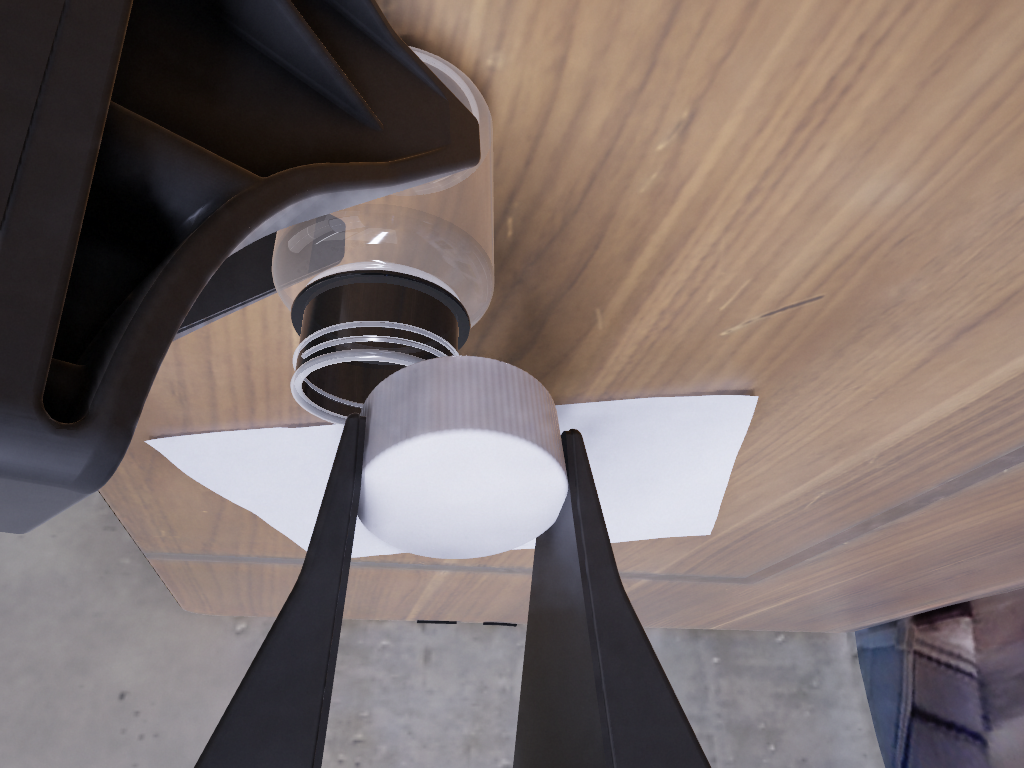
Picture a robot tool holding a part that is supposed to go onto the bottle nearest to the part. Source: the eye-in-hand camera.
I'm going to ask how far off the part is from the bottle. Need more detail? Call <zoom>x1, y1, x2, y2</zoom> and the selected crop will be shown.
<zoom>180, 160, 690, 670</zoom>
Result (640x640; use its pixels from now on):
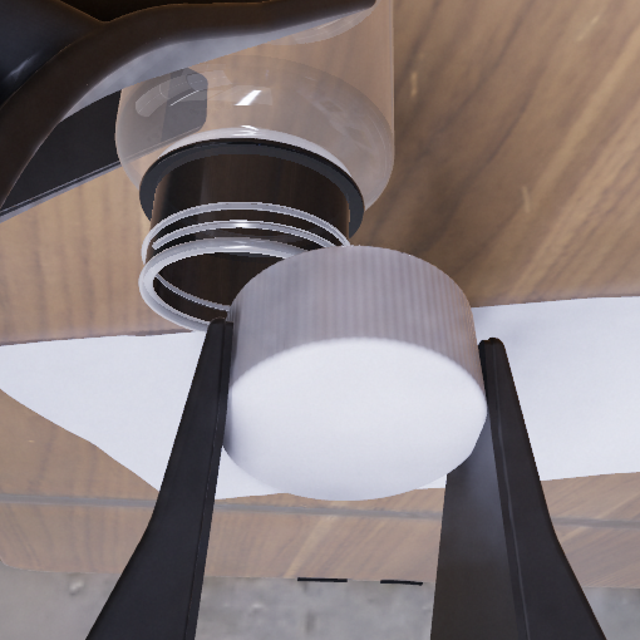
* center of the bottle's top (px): [246, 299]
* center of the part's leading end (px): [345, 328]
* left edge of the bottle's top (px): [137, 294]
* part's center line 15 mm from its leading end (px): [348, 409]
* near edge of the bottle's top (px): [243, 246]
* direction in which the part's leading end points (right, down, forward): [-0.08, -0.71, 0.70]
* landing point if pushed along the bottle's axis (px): [346, 286]
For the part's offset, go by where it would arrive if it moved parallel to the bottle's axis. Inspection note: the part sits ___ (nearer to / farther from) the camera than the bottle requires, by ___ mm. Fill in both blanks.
Nearer to, 6.1 mm
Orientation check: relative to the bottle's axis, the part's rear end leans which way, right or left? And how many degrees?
right, 1°
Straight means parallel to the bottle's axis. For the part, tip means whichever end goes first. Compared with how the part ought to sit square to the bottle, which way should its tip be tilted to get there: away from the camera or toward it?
Toward it
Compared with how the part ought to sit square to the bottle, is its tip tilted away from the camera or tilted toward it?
Away from the camera
